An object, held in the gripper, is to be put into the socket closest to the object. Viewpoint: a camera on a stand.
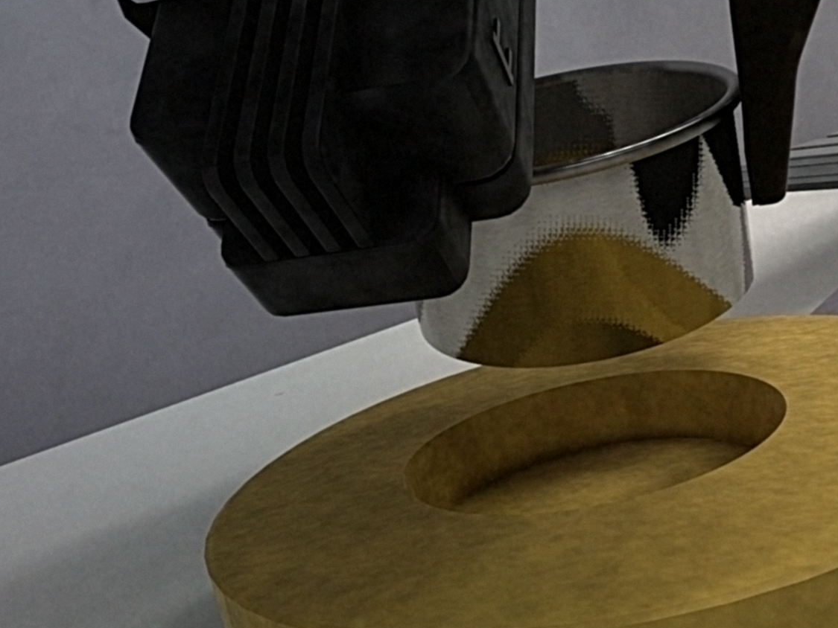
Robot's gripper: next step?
Tilt the object's upper end 11° away from the viewer, pivoting on its lower end. Shift the object 5.0 mm to the left and 30.3 mm toward the viewer. Then slide it straight in.

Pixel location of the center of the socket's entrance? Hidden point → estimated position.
(587, 433)

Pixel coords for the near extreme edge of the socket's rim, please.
(600, 504)

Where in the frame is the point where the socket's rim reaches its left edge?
(403, 471)

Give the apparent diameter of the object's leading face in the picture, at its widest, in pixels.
339 px

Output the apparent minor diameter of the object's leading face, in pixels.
130 px

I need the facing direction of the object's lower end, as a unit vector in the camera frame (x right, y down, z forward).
[0.24, 0.90, 0.35]

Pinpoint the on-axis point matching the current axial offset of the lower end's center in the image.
(562, 328)

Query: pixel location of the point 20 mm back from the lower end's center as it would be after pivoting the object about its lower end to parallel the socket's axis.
(558, 190)

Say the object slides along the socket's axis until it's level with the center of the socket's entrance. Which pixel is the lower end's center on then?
(602, 381)
